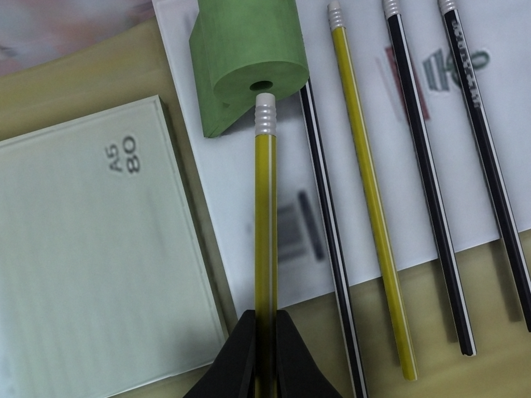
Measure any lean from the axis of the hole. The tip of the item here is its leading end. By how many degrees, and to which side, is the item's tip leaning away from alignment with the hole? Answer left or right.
9 degrees, right
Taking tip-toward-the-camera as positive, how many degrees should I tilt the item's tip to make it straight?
4 degrees
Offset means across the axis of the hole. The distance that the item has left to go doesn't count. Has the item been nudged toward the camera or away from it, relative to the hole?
Toward it
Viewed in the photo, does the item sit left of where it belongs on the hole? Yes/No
No
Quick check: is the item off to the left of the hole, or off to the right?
It's off to the right.
